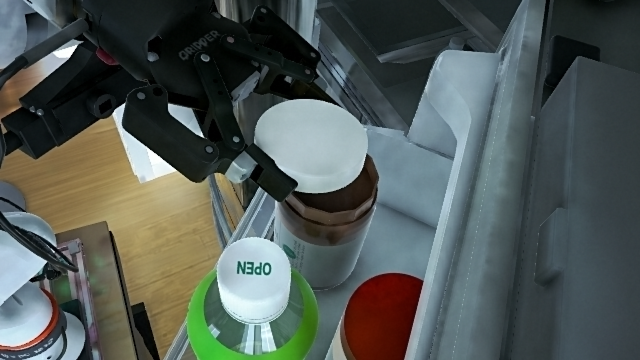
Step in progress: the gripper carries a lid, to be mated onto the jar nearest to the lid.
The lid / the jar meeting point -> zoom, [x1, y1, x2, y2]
[210, 50, 460, 300]
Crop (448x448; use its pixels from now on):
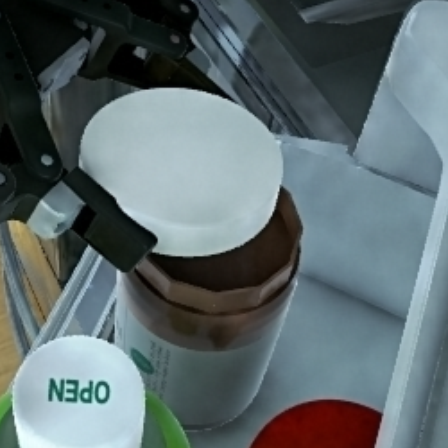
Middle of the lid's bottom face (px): x=178, y=181
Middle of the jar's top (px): x=216, y=221
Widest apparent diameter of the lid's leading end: 198 px
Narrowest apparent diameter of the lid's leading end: 138 px
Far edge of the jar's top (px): x=226, y=156
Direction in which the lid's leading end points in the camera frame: [-0.13, 0.67, 0.73]
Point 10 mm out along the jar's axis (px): x=220, y=205
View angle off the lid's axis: 46°
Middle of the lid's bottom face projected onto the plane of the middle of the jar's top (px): x=175, y=206
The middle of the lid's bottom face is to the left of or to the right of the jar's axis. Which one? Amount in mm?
17 mm left
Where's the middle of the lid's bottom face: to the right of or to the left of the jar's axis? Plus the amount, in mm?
17 mm left
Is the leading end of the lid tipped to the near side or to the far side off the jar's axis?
Near side
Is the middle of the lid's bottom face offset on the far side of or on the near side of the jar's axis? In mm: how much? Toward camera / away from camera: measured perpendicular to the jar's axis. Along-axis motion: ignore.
4 mm to the far side
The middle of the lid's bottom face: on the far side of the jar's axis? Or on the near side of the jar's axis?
Far side
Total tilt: 7°
